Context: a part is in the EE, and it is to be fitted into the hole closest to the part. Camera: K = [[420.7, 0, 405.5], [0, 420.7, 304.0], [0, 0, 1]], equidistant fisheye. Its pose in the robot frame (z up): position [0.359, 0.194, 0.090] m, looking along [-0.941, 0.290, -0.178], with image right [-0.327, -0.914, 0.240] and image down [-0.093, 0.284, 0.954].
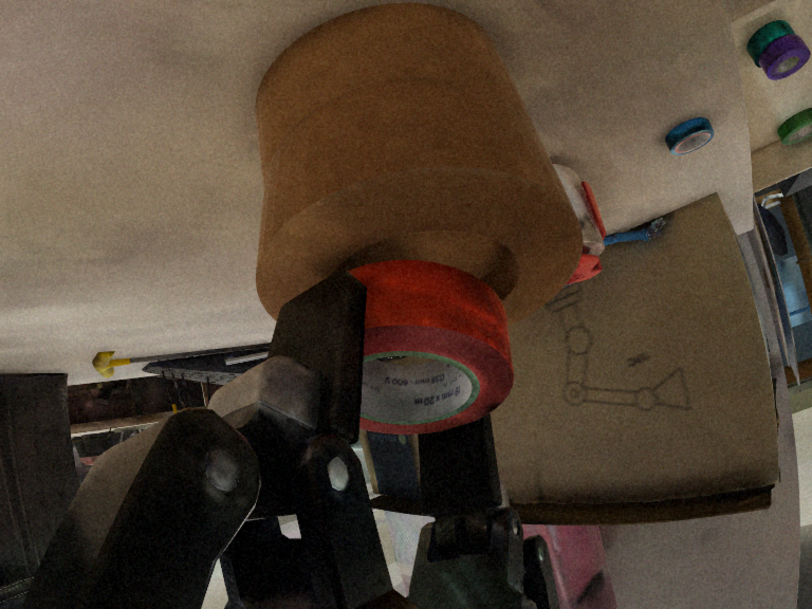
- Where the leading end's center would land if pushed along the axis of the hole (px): (402, 297)
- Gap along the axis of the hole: 10.2 mm
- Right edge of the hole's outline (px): (519, 276)
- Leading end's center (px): (407, 330)

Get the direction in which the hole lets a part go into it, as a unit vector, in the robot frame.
[-0.32, 0.00, -0.95]

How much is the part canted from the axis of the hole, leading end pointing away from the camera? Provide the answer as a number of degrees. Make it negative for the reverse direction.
14

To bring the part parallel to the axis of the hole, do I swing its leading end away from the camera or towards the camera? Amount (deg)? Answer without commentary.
Towards, 14°
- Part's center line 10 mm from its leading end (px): (407, 361)

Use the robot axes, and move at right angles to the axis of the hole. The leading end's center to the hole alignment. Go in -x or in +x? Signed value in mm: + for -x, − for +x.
0.1
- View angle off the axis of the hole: 61°
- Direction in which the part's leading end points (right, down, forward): [-0.01, -0.75, 0.66]

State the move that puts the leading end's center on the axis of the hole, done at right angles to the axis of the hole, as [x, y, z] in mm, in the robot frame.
[-0.1, -6.5, 0.0]

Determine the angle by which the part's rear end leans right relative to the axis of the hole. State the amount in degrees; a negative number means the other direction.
-5

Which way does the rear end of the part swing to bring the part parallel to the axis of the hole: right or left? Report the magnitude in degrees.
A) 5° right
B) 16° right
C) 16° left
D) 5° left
A
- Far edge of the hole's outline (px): (428, 330)
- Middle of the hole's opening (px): (424, 290)

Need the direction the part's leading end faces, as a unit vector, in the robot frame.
[-0.55, -0.01, -0.83]

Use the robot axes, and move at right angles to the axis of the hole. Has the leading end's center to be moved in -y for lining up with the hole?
Yes
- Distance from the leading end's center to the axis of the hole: 6.5 mm
